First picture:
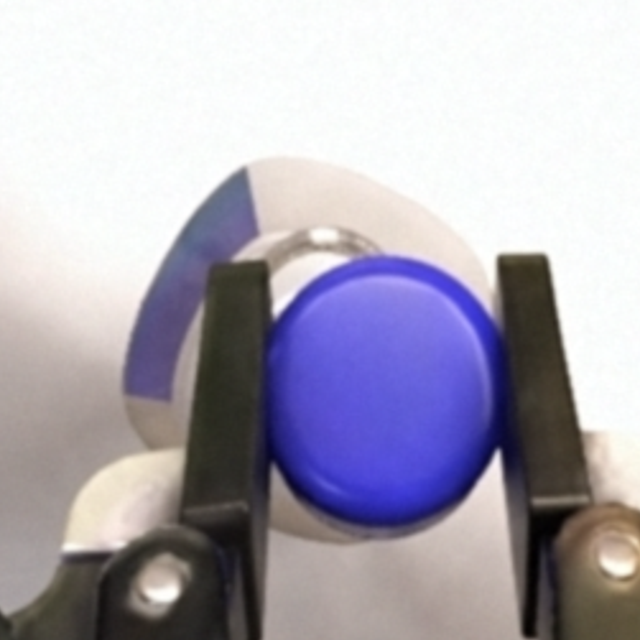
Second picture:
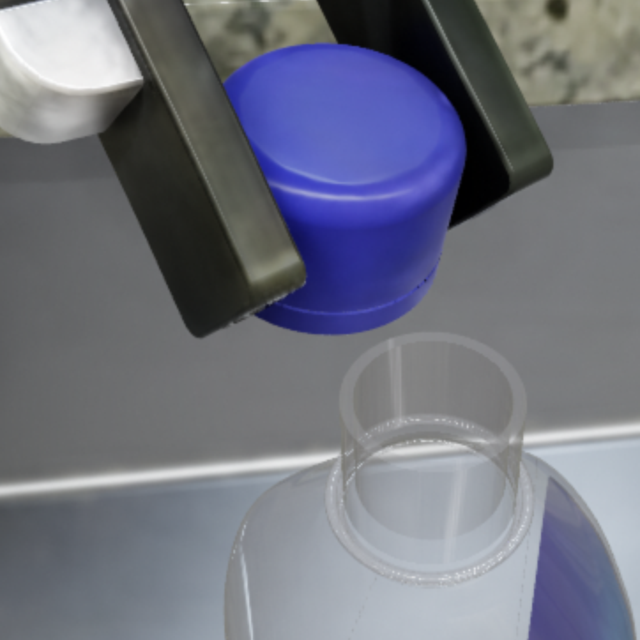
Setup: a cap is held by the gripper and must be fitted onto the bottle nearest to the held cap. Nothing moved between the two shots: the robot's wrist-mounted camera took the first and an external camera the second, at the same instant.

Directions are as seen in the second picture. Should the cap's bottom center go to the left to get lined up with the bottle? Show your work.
Bottom at (322, 245), bottle at (433, 398)
Gap along the axis ≈ 21.2 mm
Pushed straight on, it lands at (326, 360)
Its miss has a component of 107.4 px to the left
Scale that way ≈ 7.35 px/mm
Offset = 107.4 / 7.35 = 14.6 mm
Answer: No

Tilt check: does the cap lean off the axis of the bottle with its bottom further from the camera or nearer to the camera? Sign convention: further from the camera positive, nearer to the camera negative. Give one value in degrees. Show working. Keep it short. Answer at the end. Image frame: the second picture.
Bottom at (322, 245)
20 mm back along its center line: (339, 126)
If it were straight, that would be at (317, 115)
The difference has a component of 9.3 px nearer to the camera
At about 5.02 px/mm, that's 9.3 / 5.02 = 1.9 mm
Its upper end leans asin(1.9 / 20) = 5° that way, so its bottom points further from the camera
Answer: 5

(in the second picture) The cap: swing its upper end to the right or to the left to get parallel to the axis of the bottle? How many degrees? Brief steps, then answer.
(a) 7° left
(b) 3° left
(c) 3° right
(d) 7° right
Bottom at (322, 245)
20 mm back along its center line: (339, 126)
If it were straight, that would be at (317, 115)
The difference has a component of 22.2 px to the right
At about 8.66 px/mm, that's 22.2 / 8.66 = 2.6 mm
Its upper end leans asin(2.6 / 20) = 7° that way, so its bottom points to the left
Answer: a

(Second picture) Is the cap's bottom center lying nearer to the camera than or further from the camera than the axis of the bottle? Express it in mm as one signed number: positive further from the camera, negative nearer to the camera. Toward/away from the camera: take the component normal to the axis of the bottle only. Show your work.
Bottom at (322, 245), bottle at (433, 398)
Gap along the axis ≈ 21.2 mm
Pushed straight on, it lands at (326, 360)
Its miss has a component of 37.4 px further from the camera
Scale that way ≈ 5.41 px/mm
Offset = 37.4 / 5.41 = 6.9 mm
Answer: 6.9

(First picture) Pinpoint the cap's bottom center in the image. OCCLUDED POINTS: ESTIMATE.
(382, 411)

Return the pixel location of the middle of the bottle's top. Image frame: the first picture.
(323, 312)

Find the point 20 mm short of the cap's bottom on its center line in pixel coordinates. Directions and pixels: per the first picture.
(384, 382)

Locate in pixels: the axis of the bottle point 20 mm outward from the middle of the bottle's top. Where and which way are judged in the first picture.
(325, 299)

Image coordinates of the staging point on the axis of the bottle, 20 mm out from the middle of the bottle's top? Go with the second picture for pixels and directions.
(438, 289)

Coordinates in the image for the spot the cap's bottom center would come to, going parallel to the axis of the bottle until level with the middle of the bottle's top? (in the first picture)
(374, 413)
